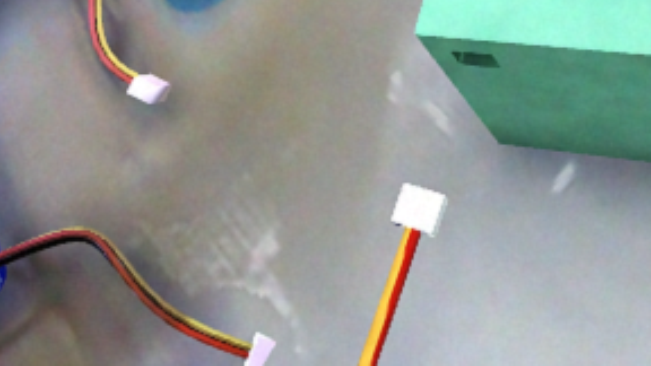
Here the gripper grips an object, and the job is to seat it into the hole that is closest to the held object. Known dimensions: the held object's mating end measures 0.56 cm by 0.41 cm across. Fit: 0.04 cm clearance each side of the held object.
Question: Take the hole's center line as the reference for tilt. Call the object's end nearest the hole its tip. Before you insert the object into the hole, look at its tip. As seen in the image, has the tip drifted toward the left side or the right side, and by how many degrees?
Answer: The right side, 6.4 degrees
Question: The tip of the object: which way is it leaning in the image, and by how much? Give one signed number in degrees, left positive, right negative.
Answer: -6.4°
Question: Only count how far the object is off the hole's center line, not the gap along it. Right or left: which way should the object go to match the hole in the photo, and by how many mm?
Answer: Right, 2.3 mm
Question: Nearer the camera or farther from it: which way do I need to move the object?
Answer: Farther from it.
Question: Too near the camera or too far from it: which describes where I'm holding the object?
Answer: Too near the camera.
